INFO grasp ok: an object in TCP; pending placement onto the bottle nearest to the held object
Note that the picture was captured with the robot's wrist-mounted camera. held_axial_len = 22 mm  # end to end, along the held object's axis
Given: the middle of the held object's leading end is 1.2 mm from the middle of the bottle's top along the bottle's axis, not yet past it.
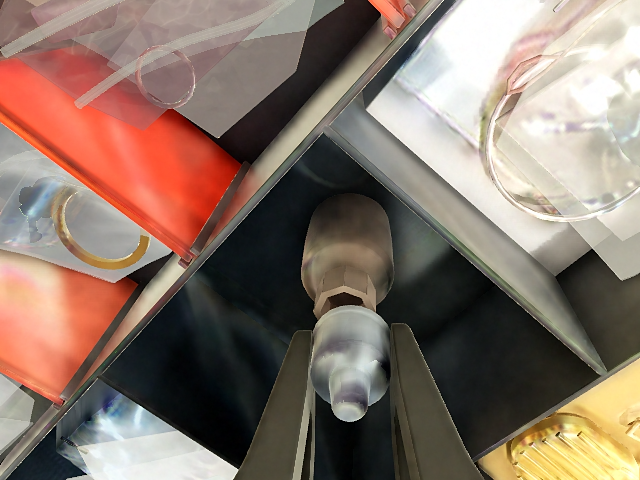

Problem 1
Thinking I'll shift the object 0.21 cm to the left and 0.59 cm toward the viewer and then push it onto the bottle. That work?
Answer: Not yet. Tilt the object's rear end 4° away from the viewer, pivoting on its leading end. Then make that move, and push it straight on.
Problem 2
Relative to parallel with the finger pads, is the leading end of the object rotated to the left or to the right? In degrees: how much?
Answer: right, 2°
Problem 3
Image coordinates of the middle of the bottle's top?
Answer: [344, 312]
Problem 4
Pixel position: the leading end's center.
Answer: [352, 339]
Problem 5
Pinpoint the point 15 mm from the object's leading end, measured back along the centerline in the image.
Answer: [350, 385]
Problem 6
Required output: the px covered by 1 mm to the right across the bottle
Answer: 4.9
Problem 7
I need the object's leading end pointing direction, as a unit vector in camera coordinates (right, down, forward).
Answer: [0.07, -0.40, 0.91]
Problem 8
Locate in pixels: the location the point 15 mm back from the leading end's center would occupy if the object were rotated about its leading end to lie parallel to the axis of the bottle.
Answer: [349, 390]
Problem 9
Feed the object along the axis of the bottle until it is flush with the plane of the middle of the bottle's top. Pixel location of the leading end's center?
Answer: [352, 336]
